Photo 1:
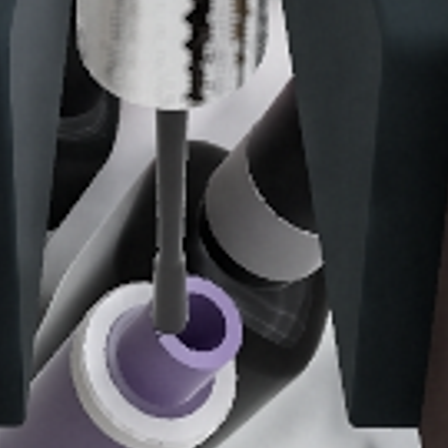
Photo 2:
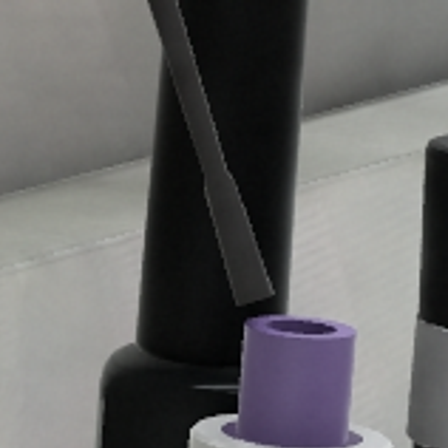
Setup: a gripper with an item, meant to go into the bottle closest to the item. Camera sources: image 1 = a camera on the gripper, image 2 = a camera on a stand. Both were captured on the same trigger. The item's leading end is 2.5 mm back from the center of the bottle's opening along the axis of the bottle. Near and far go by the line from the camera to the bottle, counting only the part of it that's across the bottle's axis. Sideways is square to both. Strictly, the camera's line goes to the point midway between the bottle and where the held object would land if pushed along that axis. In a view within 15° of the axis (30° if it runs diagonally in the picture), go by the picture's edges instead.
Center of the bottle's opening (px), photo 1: [197, 321]
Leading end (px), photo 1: [170, 319]
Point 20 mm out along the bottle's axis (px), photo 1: [276, 240]
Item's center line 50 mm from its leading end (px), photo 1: [172, 17]
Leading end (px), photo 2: [255, 300]
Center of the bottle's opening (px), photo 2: [300, 327]
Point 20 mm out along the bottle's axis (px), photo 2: [316, 128]
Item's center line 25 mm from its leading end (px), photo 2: [180, 58]
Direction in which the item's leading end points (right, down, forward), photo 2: [0.30, 0.95, 0.07]
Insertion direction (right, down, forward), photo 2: [-0.07, 0.97, 0.23]
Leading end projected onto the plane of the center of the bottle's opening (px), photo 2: [253, 325]
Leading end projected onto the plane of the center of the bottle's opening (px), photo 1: [161, 328]
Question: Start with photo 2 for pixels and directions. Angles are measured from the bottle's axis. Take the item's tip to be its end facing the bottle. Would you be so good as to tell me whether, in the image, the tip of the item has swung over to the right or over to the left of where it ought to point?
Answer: It has swung 22° over to the right.
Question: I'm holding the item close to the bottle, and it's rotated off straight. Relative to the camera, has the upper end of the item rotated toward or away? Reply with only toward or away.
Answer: away
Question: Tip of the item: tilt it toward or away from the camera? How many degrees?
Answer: Away, 8°
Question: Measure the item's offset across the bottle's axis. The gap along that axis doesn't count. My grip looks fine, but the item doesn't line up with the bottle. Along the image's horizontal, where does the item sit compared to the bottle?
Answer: To the left of it.
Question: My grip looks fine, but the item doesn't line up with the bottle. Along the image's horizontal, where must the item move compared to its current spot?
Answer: To the right of it.
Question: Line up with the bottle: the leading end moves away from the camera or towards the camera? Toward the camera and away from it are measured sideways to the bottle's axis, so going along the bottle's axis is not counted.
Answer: Away
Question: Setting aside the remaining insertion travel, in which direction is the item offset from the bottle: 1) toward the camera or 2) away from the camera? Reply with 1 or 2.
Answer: 1
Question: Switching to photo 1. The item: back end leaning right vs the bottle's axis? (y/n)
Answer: No
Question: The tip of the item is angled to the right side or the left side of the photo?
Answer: It is angled to the right side.
